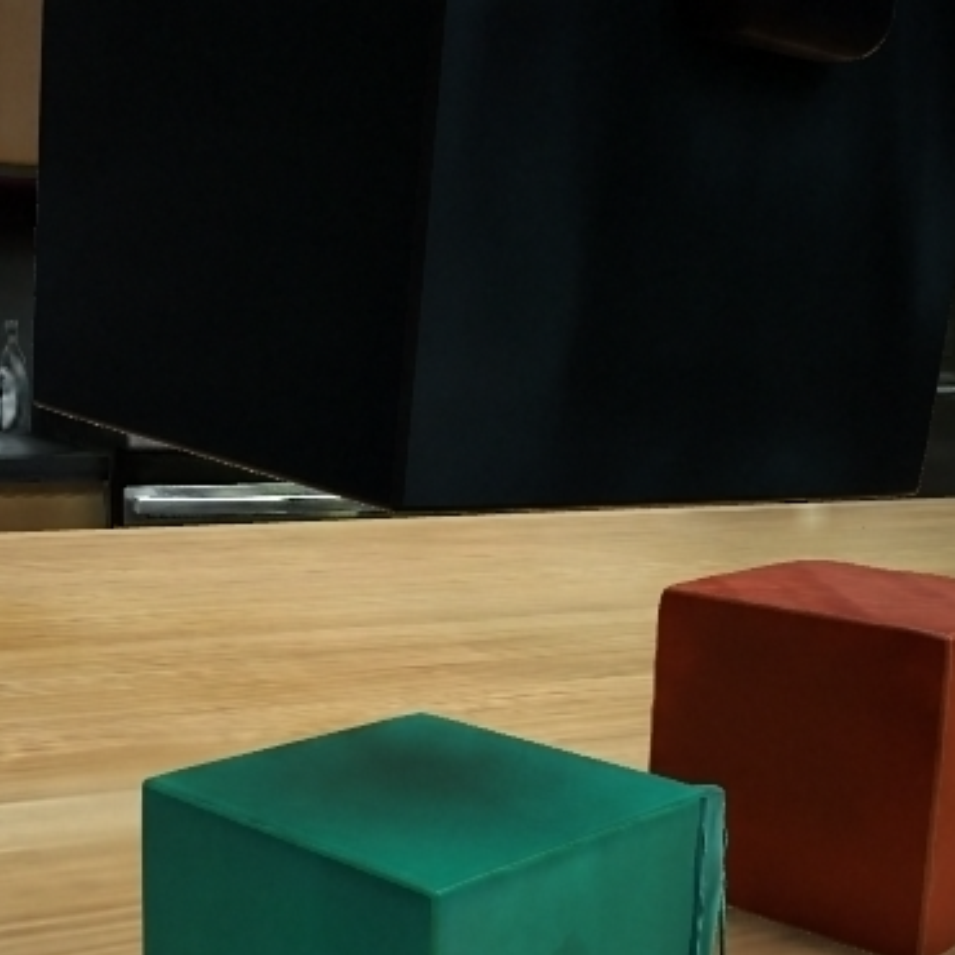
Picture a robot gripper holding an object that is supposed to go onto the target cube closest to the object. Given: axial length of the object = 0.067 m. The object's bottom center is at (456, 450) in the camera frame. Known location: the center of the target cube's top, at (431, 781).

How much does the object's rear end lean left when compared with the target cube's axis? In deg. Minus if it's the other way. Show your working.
Bottom at (456, 450)
30 mm back along its center line: (486, 149)
If it were straight, that would be at (466, 149)
The difference has a component of 19.8 px right
At about 10.06 px/mm, that's 19.8 / 10.06 = 2.0 mm
Its rear end leans asin(2.0 / 30) = 4° that way, so its bottom points left
Final answer: -4
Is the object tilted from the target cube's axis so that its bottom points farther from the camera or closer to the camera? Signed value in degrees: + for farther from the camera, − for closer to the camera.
2
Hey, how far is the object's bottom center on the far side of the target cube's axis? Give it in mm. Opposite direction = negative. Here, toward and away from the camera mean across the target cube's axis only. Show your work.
Bottom at (456, 450), target cube at (431, 781)
Gap along the axis ≈ 35.5 mm
Pushed straight on, it lands at (446, 777)
Its miss has a component of 5.1 px farther from the camera
Scale that way ≈ 2.8 px/mm
Offset = 5.1 / 2.8 = 1.8 mm
Final answer: 1.8
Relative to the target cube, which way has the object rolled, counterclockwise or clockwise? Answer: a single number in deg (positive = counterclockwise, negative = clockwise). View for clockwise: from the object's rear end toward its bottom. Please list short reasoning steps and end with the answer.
Across its bottom, its midline runs from (177, 451) to (675, 448)
Matched to the target cube, that would run from (207, 459) to (643, 442)
So it's rolled about 8° clockwise
Final answer: -8
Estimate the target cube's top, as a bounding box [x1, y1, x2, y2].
[134, 706, 727, 893]
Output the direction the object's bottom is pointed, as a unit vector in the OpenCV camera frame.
[-0.08, 0.97, 0.23]
